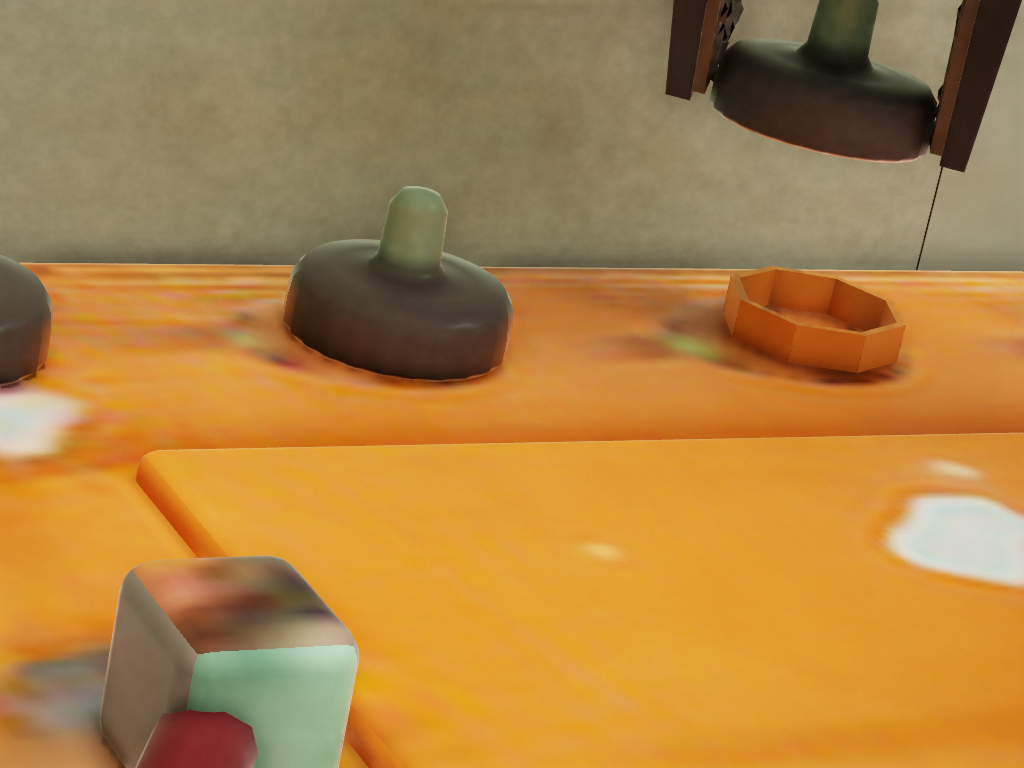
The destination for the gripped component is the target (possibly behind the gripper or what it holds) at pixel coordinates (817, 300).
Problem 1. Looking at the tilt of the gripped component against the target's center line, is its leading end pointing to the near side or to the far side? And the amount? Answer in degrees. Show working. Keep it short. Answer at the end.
If it were straight, the gripped component would be seen about 75° from end-on
It's seen about 78° from end-on
Its top leans 78 - 75 = 3° to the far side, so its leading end points to the near side
Answer: Near side, 3°

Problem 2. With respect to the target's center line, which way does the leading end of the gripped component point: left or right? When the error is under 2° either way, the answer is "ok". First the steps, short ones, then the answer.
Leading end at [817, 129]
20 mm back along its center line: [847, 9]
If it were straight, that would be at [845, 10]
The difference has a component of 2.1 px right
At about 6.34 px/mm, that's 2.1 / 6.34 = 0.3 mm
Its top leans asin(0.3 / 20) = 1° that way, so its leading end points left
Answer: ok

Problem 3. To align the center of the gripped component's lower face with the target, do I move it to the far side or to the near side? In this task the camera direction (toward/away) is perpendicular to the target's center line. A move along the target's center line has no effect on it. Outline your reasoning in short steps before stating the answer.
Leading end at [817, 129], target at [817, 300]
Gap along the axis ≈ 32.4 mm
Pushed straight on, it lands at [773, 316]
Its miss has a component of 26.1 px to the near side
Scale that way ≈ 1.92 px/mm
Offset = 26.1 / 1.92 = 13.6 mm
Answer: Far side

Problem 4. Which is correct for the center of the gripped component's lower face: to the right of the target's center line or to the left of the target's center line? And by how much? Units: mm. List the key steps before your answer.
Leading end at [817, 129], target at [817, 300]
Gap along the axis ≈ 32.4 mm
Pushed straight on, it lands at [773, 316]
Its miss has a component of 39.4 px left
Scale that way ≈ 6.05 px/mm
Offset = 39.4 / 6.05 = 6.5 mm
Answer: Left, 6.5 mm

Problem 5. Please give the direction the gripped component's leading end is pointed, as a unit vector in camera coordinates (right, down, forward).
[-0.21, 0.93, 0.30]
